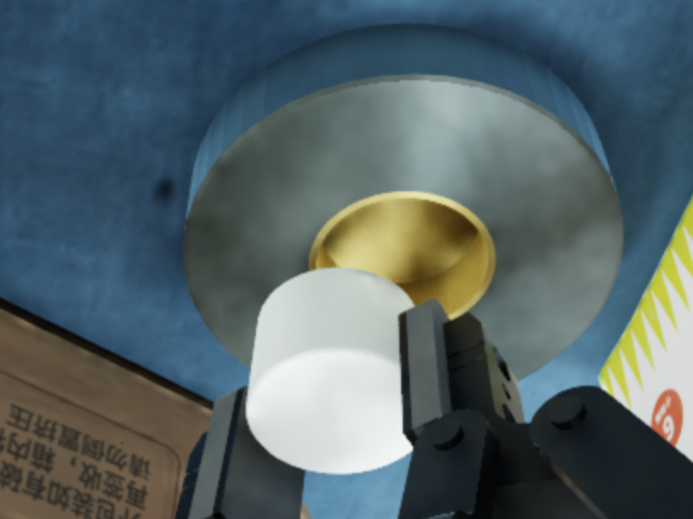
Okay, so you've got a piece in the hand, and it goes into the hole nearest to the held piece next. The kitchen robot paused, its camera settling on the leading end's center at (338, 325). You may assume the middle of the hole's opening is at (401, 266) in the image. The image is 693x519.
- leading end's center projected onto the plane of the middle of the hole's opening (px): (337, 277)
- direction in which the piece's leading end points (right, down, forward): [0.00, -0.68, 0.74]
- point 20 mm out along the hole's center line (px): (407, 336)
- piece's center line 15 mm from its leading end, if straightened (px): (339, 382)
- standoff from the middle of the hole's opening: 13.9 mm
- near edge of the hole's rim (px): (399, 197)
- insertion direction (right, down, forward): [0.00, -0.67, 0.74]
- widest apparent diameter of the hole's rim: 172 px
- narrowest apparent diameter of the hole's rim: 129 px
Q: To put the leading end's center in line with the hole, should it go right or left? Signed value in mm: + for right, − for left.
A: 13.1
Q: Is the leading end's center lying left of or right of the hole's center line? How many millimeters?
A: 13.1 mm left
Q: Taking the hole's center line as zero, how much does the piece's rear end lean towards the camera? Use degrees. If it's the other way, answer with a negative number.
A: -1
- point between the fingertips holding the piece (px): (349, 403)
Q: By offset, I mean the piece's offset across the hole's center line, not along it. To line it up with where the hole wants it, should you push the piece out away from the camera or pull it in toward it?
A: Pull in
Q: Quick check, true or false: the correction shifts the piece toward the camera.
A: True
